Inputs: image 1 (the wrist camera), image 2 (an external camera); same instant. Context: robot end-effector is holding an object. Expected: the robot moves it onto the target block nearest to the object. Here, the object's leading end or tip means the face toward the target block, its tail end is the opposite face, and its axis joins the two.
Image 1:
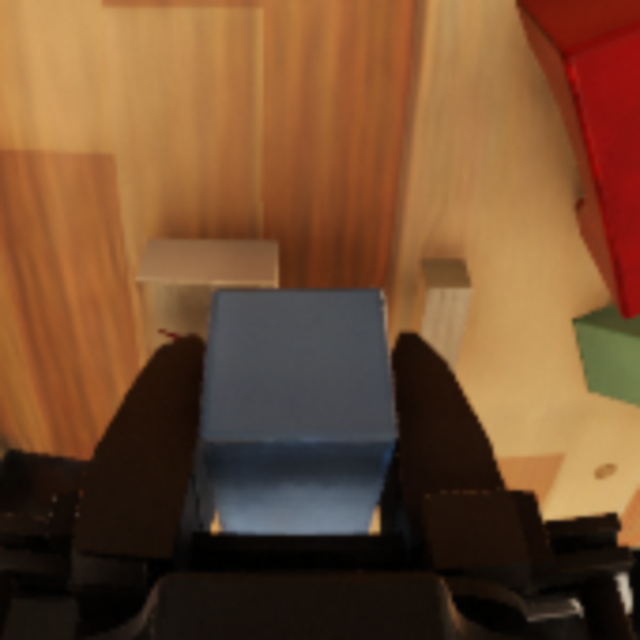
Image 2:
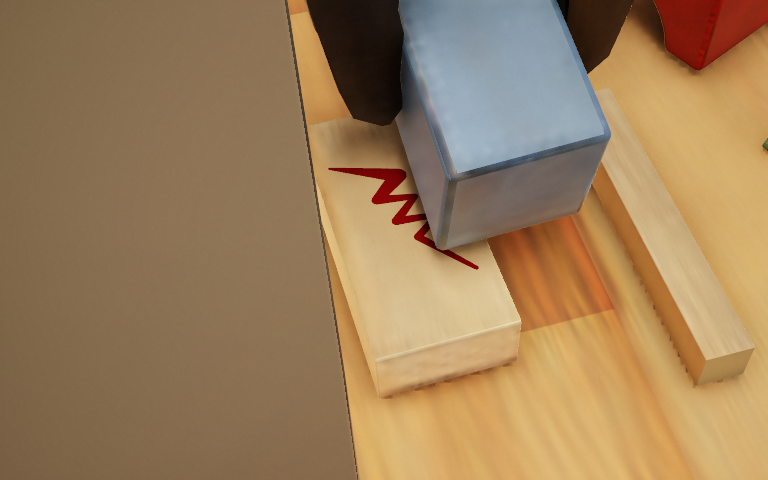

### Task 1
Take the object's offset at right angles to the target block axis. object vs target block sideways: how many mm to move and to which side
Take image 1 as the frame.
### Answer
16.7 mm, left
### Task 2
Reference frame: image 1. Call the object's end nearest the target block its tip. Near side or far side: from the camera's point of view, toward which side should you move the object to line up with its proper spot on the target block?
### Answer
Far side
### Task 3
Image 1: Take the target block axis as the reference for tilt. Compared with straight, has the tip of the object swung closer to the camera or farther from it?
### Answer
closer
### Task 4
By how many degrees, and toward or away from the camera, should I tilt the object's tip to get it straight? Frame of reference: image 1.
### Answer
14 degrees, away from the camera.
